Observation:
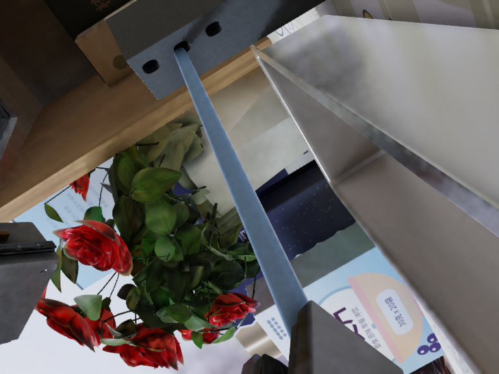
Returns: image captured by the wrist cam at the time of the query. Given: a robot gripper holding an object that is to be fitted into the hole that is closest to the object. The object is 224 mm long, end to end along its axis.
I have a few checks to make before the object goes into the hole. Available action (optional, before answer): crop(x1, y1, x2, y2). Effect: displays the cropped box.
crop(140, 20, 240, 120)
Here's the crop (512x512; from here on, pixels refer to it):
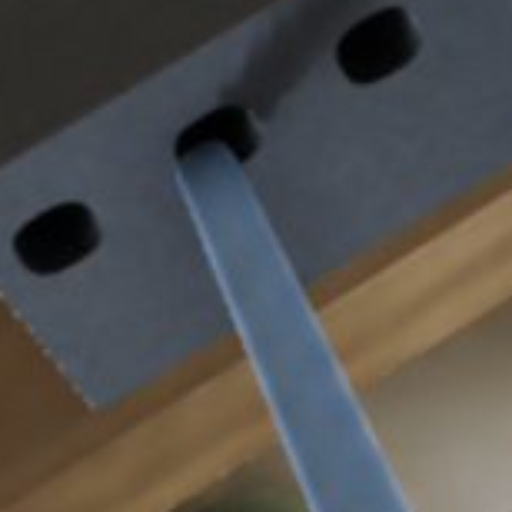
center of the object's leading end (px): [206, 167]
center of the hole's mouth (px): [218, 142]
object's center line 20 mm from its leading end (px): [255, 277]
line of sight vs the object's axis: 26°
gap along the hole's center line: 1.6 mm
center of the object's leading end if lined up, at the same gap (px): [226, 156]
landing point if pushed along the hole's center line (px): [198, 153]
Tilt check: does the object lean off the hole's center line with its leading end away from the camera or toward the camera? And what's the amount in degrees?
23° away
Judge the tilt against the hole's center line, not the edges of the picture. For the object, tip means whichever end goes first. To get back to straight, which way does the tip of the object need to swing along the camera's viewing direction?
Toward the camera
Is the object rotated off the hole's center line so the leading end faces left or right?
right
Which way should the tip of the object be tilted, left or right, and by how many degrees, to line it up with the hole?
Left, 2 degrees
